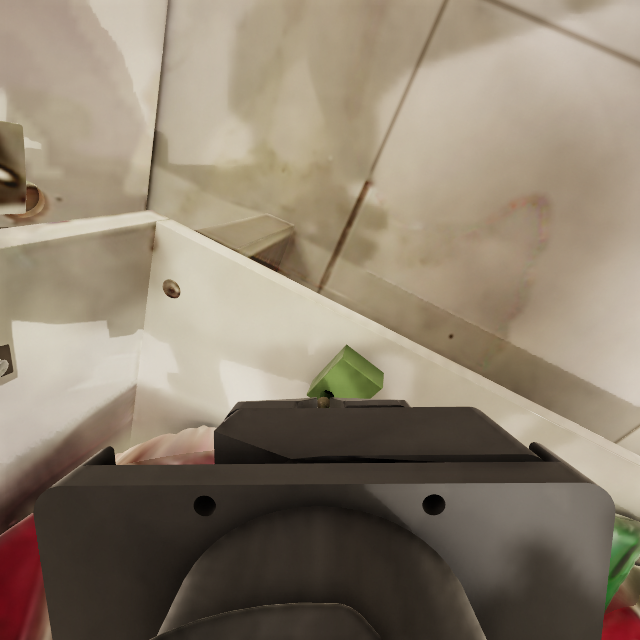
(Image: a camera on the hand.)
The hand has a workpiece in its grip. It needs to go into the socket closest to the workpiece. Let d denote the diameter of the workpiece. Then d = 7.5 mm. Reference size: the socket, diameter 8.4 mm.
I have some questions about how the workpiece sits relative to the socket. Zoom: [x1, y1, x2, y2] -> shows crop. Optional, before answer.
[300, 350, 400, 450]
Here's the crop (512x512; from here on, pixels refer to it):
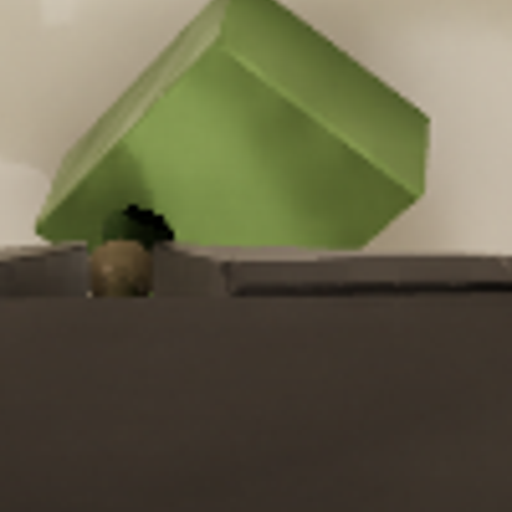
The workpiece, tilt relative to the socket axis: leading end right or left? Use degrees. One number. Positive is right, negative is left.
-8
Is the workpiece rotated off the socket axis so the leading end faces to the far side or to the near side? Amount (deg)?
far side, 18°
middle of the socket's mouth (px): (138, 238)
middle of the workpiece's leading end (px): (121, 272)
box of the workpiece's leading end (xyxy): [85, 238, 156, 305]
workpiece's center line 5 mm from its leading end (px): (121, 294)
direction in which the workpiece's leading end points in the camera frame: [0.01, -0.17, 0.99]
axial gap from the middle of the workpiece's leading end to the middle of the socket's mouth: 6.0 mm
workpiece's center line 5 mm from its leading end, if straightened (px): (110, 304)
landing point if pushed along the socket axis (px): (133, 236)
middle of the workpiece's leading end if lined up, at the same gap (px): (126, 274)
